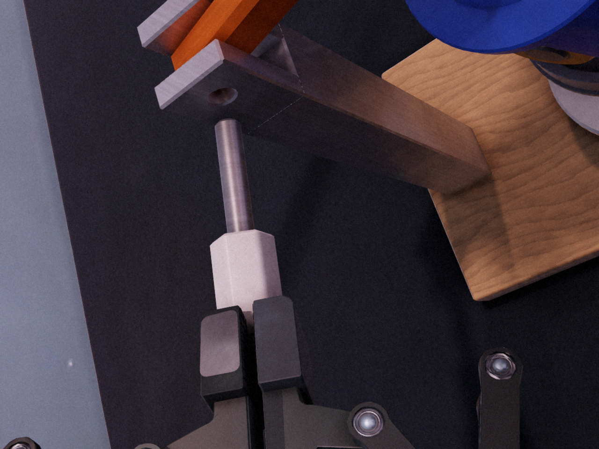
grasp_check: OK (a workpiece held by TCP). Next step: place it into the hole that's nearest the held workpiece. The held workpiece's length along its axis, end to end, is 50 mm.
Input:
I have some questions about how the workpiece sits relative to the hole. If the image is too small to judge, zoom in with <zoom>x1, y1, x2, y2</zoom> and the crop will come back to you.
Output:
<zoom>150, 30, 370, 250</zoom>
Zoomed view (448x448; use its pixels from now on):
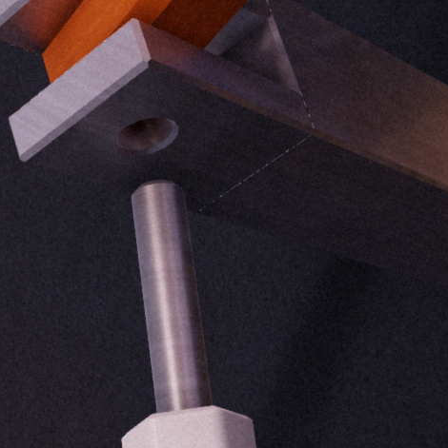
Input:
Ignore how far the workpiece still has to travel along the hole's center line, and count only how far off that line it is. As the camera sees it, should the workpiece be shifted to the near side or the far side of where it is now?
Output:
the near side
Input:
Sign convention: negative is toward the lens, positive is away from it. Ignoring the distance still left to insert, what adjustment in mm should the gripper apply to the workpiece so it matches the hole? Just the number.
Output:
-5.6
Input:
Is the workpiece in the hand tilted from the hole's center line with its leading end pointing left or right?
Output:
right
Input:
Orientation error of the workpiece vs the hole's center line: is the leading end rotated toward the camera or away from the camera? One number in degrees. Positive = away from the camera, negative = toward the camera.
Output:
-1
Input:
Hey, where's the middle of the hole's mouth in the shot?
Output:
(145, 135)
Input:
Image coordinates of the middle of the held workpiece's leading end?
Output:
(157, 188)
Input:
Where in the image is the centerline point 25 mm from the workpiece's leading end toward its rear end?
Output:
(183, 397)
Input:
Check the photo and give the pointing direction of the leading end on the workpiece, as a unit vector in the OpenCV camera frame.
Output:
[-0.14, -0.95, 0.29]
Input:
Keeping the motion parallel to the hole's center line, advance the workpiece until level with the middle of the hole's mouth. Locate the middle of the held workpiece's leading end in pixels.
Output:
(148, 161)
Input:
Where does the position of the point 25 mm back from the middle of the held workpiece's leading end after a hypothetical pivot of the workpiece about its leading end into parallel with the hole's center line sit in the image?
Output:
(220, 387)
